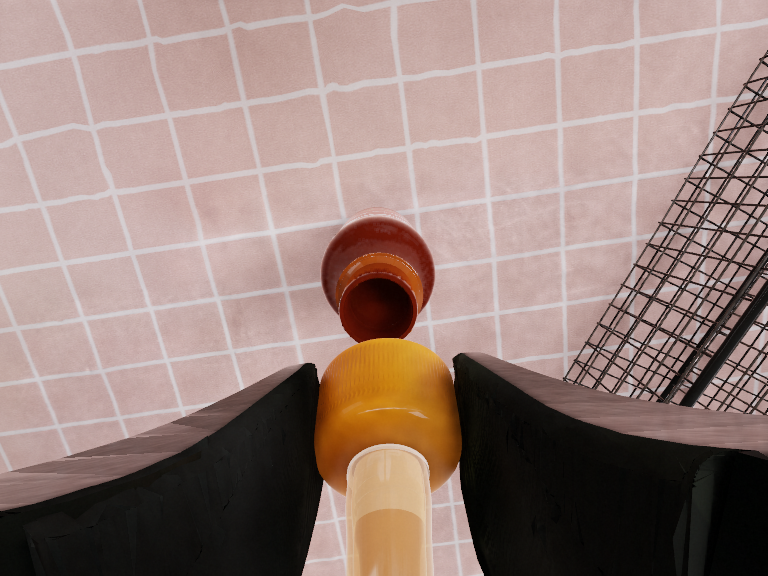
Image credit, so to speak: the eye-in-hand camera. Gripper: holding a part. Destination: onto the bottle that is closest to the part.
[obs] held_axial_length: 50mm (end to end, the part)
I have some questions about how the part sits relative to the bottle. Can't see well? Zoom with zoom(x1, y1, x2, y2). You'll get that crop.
zoom(130, 126, 580, 576)
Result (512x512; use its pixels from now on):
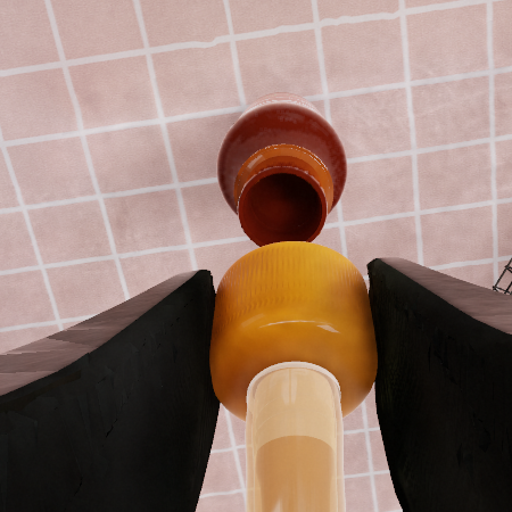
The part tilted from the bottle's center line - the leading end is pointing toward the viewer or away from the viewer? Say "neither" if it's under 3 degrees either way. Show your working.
Leading end at (292, 301)
30 mm back along its center line: (298, 441)
If it were straight, that would be at (296, 407)
The difference has a component of 38.1 px away from the viewer
At about 5.59 px/mm, that's 38.1 / 5.59 = 6.8 mm
Its tail end leans asin(6.8 / 30) = 13° that way, so its leading end points toward the viewer
Answer: Toward
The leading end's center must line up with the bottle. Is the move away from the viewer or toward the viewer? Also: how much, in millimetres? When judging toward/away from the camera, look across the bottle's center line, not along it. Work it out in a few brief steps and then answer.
Leading end at (292, 301), bottle at (282, 211)
Gap along the axis ≈ 30.0 mm
Pushed straight on, it lands at (289, 247)
Its miss has a component of 35.8 px away from the viewer
Scale that way ≈ 3.4 px/mm
Offset = 35.8 / 3.4 = 10.5 mm
Answer: Toward, 10.5 mm
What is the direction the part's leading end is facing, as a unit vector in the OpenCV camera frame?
[-0.03, -0.46, 0.89]
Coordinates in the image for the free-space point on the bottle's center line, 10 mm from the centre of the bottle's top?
(282, 223)
